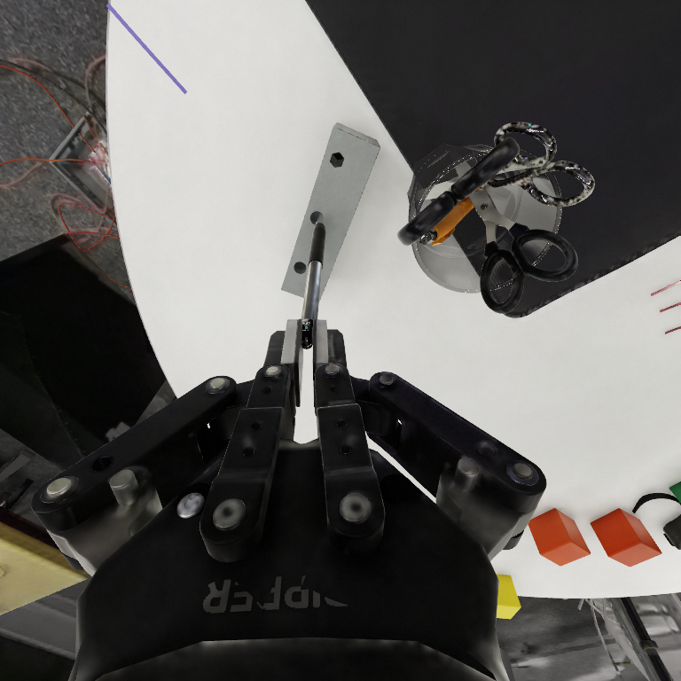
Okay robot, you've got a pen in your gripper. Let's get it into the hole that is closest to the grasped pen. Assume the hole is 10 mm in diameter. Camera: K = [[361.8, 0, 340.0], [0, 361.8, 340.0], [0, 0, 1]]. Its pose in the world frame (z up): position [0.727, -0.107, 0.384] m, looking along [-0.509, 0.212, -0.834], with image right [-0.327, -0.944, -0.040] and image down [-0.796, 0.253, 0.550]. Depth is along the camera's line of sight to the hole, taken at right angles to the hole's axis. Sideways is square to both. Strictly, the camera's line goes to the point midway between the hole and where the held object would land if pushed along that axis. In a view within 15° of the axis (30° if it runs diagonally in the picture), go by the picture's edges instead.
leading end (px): (321, 214)
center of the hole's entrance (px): (317, 218)
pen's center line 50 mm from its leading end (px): (317, 250)
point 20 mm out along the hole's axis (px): (314, 226)
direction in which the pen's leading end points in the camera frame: [0.01, -0.69, 0.73]
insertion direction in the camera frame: [0.04, -0.55, 0.83]

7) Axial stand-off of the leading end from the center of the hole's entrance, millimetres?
Hard to tell from this far: probably 0 to 25 mm. A closer look would help.
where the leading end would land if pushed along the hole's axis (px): (321, 213)

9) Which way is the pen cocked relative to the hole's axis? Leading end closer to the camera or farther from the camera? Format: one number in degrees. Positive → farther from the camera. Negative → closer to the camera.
-8.8

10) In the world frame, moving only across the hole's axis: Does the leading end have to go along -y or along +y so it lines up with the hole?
+y

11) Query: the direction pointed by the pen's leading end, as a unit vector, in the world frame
[0.17, -0.03, -0.98]

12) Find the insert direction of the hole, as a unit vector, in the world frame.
[0.00, 0.00, -1.00]

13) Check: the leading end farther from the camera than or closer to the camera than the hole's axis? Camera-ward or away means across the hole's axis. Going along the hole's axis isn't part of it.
closer

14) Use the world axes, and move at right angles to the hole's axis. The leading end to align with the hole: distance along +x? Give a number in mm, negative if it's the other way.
-2.2

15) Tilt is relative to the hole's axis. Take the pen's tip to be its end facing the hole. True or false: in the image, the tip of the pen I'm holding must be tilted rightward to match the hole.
True

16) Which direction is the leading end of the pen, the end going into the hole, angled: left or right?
left
